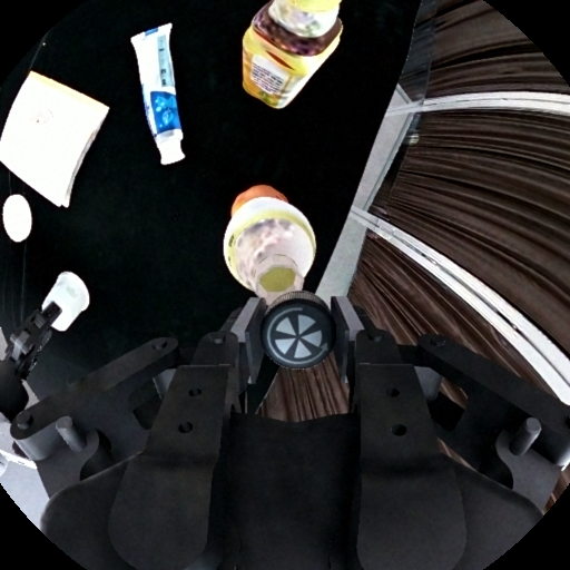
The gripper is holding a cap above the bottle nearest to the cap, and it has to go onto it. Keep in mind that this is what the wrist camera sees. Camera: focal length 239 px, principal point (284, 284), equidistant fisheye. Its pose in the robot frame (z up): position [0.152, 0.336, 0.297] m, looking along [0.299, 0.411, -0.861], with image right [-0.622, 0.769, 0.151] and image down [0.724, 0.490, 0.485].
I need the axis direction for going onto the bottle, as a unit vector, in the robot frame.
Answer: [0.00, 0.00, -1.00]
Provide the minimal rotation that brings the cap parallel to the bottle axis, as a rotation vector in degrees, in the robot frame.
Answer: [-21, 7, 0]
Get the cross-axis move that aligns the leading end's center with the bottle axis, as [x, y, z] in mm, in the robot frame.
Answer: [-2.9, -9.9, 0.0]
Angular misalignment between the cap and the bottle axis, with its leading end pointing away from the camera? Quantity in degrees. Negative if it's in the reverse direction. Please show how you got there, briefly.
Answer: Leading end at (298, 323)
10 mm back along its center line: (298, 331)
If it were straight, that would be at (303, 338)
The difference has a component of 6.2 px nearer to the camera
At about 1.71 px/mm, that's 6.2 / 1.71 = 3.6 mm
Its tail end leans asin(3.6 / 10) = 21° that way, so its leading end points further from the camera
Final answer: 21
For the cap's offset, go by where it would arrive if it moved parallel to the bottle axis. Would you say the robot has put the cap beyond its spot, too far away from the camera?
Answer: Yes
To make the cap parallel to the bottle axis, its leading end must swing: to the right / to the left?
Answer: Left
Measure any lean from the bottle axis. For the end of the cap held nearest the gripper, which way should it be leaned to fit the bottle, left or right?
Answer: right
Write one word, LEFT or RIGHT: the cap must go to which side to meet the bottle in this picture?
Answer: LEFT
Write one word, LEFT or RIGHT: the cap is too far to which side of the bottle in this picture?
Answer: RIGHT
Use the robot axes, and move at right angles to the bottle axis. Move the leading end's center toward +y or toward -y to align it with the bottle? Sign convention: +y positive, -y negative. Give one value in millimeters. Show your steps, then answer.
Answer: Move to the right ≈ -3.7 mm, along [-0.80, 0.60, 0.00]
Move further from the camera ≈ -9.7 mm, along [0.60, 0.80, 0.00]
y: -3.7 × 0.6 + -9.7 × 0.8 = -10.0 mm
Final answer: -10.0
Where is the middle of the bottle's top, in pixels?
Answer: (279, 286)
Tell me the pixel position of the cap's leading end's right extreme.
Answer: (331, 314)
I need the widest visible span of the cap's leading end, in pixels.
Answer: 68 px
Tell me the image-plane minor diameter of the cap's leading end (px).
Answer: 64 px
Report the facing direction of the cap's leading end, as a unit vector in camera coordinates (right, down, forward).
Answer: [0.06, -0.18, 0.98]
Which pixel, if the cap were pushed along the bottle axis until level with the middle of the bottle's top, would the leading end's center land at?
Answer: (290, 299)
